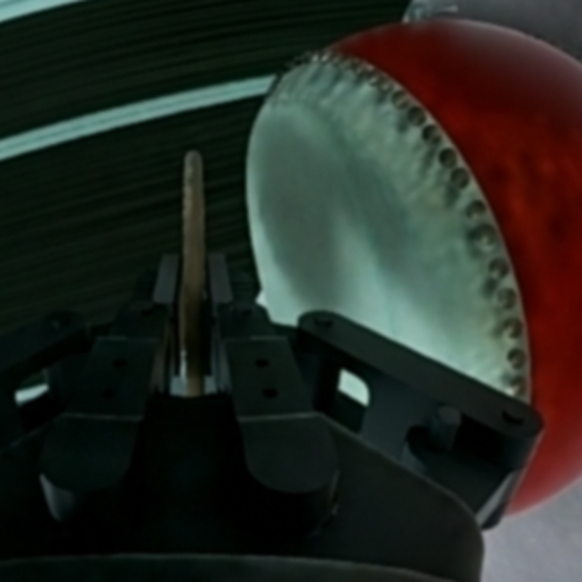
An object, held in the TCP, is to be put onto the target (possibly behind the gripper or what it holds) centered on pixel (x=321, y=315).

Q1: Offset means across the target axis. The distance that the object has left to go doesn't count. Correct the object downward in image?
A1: Yes

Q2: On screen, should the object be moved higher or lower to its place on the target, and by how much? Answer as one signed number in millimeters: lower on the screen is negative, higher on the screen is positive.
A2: -2.3 mm

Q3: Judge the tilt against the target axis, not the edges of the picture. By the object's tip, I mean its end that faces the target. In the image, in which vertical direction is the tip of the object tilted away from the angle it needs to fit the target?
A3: Down

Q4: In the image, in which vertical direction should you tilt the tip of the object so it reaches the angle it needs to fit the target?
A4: Up

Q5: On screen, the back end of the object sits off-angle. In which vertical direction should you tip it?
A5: Down

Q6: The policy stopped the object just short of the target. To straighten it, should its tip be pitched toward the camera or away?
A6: Its tip should be pitched away from the camera.
